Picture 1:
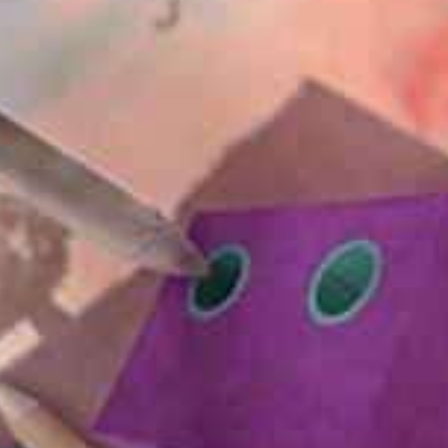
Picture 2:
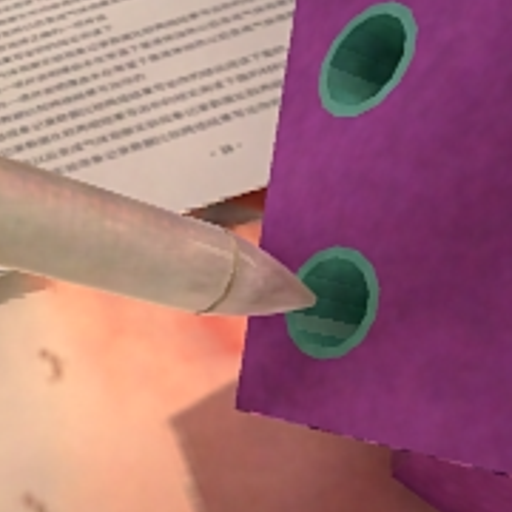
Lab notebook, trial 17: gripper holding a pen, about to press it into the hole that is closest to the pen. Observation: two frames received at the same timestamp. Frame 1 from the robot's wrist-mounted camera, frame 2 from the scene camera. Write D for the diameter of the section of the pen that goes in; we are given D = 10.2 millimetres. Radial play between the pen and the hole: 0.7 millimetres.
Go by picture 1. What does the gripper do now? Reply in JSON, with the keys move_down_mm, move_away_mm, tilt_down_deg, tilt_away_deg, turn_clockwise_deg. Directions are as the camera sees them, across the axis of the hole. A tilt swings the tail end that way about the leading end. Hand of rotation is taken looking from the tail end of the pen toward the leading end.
{"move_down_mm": 0.0, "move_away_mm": -0.2, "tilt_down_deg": -3, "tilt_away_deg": 3, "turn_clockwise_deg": 0}
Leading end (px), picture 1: (207, 273)
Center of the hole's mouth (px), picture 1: (218, 281)
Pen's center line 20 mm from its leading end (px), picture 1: (127, 226)
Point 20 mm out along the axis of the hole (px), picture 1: (139, 226)
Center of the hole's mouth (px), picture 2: (328, 302)
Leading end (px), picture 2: (311, 300)
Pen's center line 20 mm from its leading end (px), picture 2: (187, 265)
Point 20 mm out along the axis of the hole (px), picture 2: (199, 273)
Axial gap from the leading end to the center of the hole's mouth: 2.6 mm
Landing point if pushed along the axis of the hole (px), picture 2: (327, 304)
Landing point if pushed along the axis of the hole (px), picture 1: (217, 280)
